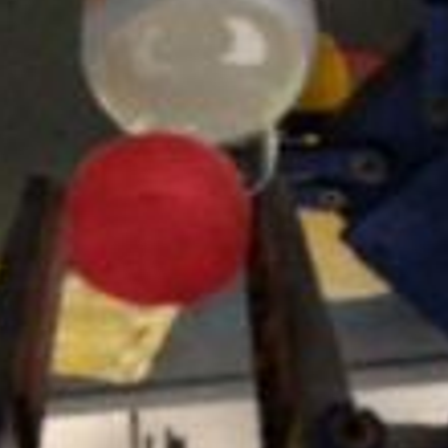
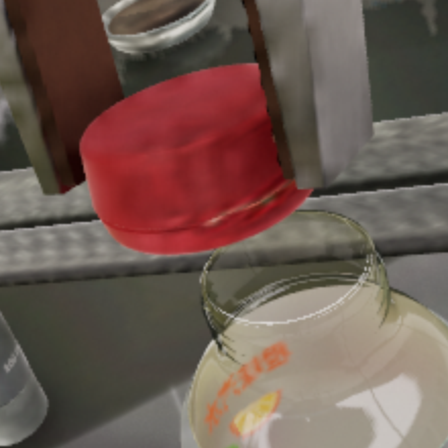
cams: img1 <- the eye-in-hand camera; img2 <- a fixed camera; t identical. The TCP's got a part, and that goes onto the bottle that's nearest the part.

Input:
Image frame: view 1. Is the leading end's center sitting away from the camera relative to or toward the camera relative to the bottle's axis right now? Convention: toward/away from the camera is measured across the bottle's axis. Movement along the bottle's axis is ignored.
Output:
toward
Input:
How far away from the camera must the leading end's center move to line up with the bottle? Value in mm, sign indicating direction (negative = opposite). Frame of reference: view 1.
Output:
4.9
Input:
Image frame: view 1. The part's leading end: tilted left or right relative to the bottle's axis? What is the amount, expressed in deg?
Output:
right, 2.5 deg
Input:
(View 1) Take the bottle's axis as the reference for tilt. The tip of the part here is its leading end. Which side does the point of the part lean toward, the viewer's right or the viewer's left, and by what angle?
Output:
The viewer's right, 2.5°
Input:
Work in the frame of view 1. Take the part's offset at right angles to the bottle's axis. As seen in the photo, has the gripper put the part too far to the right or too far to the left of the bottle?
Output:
It has put it too far to the left.
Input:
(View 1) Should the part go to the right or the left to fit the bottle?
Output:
It should go to the right.
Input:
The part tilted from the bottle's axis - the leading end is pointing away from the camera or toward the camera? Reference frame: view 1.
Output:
away
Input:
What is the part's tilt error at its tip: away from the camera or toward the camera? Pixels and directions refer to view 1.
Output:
The tip is off by 7.8° away from the camera.
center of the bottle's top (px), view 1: x=208, y=167
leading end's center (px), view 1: x=157, y=193
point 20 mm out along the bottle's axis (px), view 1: x=214, y=239
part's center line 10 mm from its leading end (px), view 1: x=156, y=227
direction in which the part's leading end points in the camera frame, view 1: [0.06, -0.73, 0.68]
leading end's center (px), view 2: x=213, y=200
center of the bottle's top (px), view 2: x=284, y=264
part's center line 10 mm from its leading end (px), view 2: x=197, y=148
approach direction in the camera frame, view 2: [0.32, 0.80, 0.51]
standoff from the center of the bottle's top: 10.2 mm
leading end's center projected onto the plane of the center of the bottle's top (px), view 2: x=229, y=245
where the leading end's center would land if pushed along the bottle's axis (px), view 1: x=155, y=157
